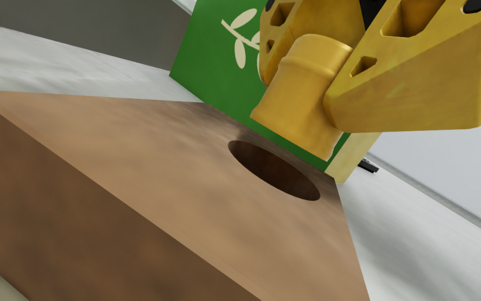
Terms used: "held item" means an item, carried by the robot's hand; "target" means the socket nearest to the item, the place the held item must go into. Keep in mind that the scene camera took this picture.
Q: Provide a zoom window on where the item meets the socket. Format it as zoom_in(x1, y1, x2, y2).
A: zoom_in(150, 20, 380, 250)
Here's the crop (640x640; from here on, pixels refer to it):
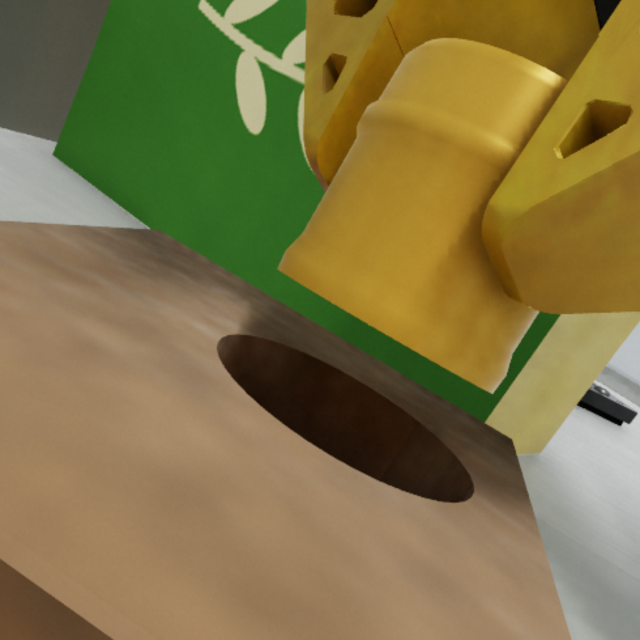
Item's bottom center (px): [382, 329]
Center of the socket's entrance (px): [345, 409]
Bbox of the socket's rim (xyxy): [217, 334, 473, 501]
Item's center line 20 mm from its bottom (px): [460, 200]
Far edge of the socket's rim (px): [361, 382]
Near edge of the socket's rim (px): [322, 450]
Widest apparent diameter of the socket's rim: 296 px
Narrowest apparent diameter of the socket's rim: 78 px
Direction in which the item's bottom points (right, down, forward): [-0.49, 0.86, 0.15]
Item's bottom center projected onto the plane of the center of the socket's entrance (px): [346, 389]
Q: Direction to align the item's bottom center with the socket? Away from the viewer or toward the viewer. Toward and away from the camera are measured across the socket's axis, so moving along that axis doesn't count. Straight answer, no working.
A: Toward
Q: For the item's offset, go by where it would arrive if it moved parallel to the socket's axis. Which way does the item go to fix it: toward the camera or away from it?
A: Toward the camera, 9.4 mm.
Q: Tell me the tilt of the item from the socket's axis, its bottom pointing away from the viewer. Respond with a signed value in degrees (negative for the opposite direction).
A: -7
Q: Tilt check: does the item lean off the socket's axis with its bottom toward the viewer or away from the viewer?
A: Toward
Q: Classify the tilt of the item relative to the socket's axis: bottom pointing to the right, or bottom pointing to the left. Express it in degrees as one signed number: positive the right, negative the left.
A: 0
